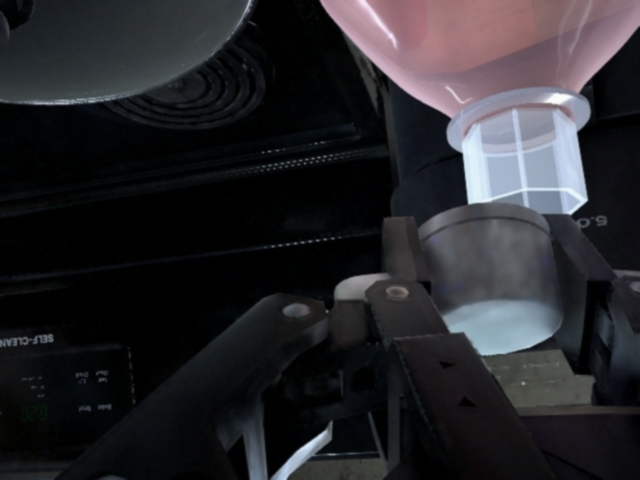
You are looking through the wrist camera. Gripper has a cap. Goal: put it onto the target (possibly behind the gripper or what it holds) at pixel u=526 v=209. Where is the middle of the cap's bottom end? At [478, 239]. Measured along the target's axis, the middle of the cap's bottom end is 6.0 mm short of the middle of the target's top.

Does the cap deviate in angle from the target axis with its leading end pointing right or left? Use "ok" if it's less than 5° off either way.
ok
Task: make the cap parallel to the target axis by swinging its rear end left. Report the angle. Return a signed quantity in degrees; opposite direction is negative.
+2
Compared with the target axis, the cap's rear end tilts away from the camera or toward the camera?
toward
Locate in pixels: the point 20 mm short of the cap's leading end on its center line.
[490, 315]
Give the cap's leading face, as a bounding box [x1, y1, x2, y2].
[411, 199, 548, 273]
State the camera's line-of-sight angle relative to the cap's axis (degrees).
58°
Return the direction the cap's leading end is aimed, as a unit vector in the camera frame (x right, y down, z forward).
[0.00, -0.84, 0.55]
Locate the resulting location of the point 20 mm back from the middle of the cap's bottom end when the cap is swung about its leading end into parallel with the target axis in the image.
[488, 322]
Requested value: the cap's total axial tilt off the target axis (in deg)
14°
